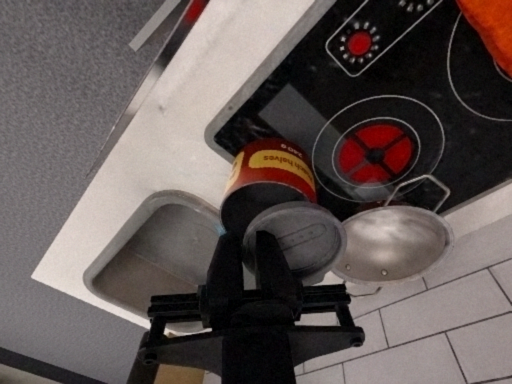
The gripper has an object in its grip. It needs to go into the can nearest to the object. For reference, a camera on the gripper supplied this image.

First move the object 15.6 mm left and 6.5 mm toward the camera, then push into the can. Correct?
No. Swing the object's back end 9.8° left and 4.7° away from the camera, pivoting on its leading end. Then make that move, and push it straight in.
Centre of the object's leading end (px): (291, 239)
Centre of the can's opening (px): (268, 220)
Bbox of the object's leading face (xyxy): [243, 200, 338, 271]
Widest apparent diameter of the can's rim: 96 px
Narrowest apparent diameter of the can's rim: 68 px
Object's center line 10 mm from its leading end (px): (294, 250)
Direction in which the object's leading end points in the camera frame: [-0.08, -0.56, 0.82]
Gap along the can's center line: 9.3 mm
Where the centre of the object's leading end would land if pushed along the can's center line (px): (291, 228)
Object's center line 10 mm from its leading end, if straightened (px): (291, 251)
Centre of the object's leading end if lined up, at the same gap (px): (267, 230)
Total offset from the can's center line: 16.9 mm
